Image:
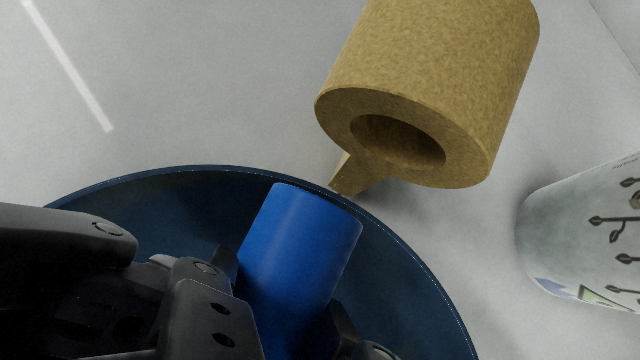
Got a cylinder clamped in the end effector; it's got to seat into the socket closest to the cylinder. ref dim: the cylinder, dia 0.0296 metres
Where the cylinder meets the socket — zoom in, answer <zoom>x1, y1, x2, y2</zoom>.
<zoom>200, 10, 540, 350</zoom>
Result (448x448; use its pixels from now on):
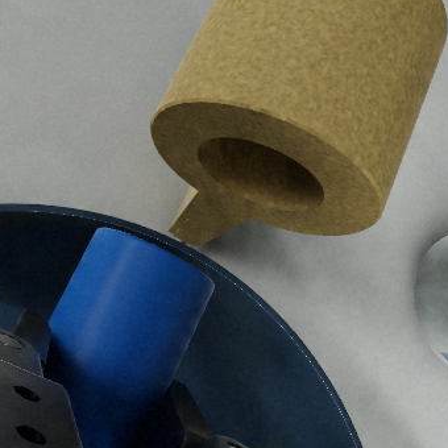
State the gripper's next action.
Tilt the cylinder's back end 4° closer to the camera, pivoting on its leading end. Shift the cylinder 13.6 mm right and 1.8 mm closer to the camera. Then slide it straight in.
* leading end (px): (155, 257)
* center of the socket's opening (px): (258, 176)
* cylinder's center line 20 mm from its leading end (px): (116, 338)
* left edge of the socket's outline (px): (198, 149)
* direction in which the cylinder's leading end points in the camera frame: [0.43, -0.88, 0.21]
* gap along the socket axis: 27.7 mm
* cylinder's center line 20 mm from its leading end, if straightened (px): (116, 338)
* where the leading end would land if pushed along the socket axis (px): (205, 155)
